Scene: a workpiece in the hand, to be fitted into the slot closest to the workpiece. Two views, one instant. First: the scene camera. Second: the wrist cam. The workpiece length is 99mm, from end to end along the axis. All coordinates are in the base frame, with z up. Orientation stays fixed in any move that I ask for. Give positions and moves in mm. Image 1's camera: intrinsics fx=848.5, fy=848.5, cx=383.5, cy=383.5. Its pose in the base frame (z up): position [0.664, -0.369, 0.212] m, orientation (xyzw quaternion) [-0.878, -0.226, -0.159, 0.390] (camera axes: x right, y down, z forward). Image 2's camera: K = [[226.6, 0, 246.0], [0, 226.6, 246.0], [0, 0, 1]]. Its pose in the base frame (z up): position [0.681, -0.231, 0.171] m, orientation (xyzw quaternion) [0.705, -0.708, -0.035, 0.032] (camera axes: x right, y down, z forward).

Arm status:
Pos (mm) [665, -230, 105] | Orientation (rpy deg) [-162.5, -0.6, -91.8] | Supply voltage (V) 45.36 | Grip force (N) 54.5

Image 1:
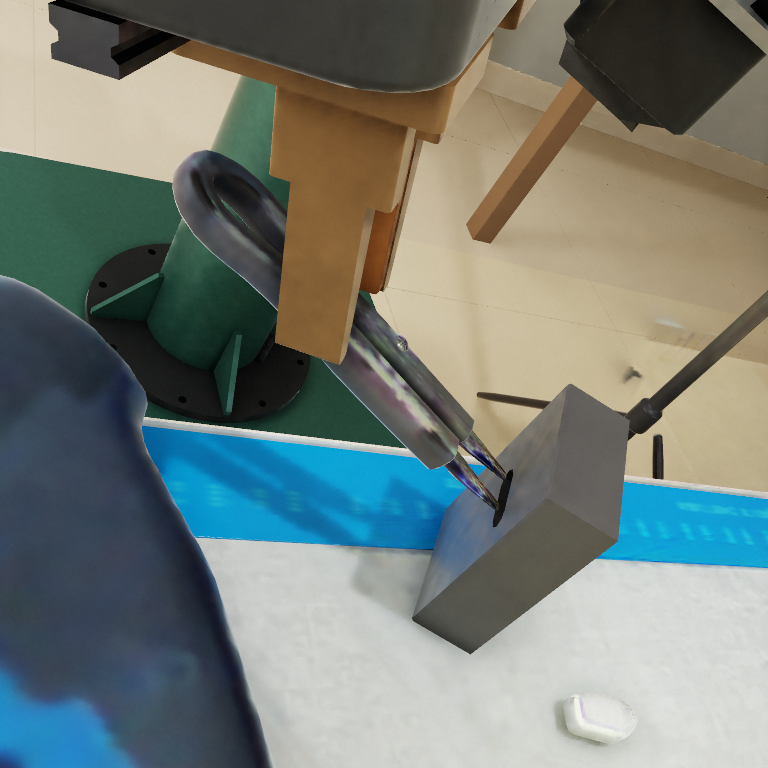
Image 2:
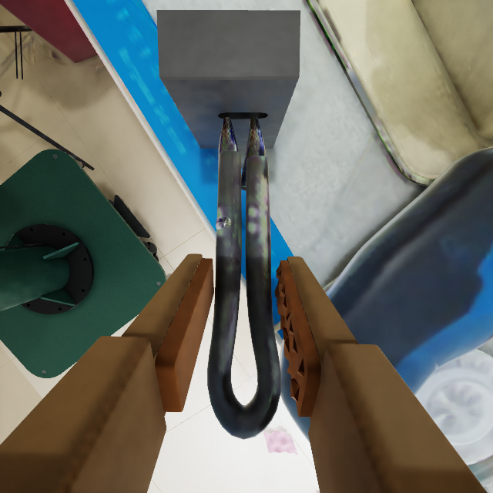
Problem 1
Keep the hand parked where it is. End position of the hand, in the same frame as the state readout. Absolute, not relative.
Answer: [665, -230, 105]
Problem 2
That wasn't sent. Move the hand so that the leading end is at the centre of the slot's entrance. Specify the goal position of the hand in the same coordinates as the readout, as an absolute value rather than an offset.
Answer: [666, -231, 105]
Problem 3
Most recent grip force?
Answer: 54.5 N
